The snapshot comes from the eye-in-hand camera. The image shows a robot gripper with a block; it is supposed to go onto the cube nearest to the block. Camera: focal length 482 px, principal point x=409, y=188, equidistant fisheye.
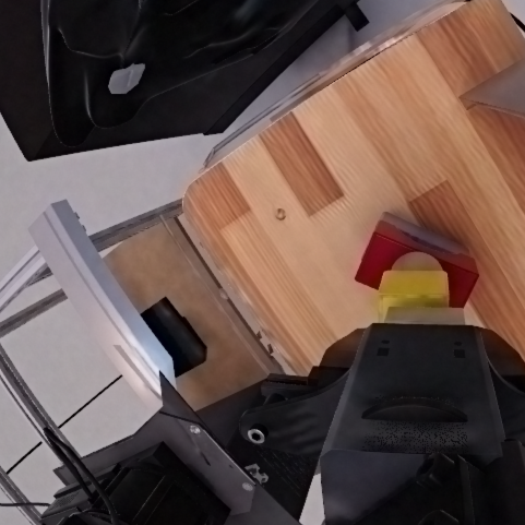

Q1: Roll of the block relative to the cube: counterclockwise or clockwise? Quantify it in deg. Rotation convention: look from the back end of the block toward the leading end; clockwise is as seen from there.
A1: 0°
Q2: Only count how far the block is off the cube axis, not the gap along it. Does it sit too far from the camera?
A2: Yes.
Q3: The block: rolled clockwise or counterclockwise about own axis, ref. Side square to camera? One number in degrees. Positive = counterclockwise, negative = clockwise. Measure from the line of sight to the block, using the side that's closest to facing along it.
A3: 1
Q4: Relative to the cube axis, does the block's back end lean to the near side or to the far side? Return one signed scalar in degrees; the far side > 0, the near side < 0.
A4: -1
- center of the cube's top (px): x=412, y=328
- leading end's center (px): x=424, y=340
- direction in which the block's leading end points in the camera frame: [0.04, -0.15, 0.99]
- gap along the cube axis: 3.4 mm
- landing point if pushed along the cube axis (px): x=425, y=336
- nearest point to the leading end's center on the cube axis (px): x=412, y=332
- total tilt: 1°
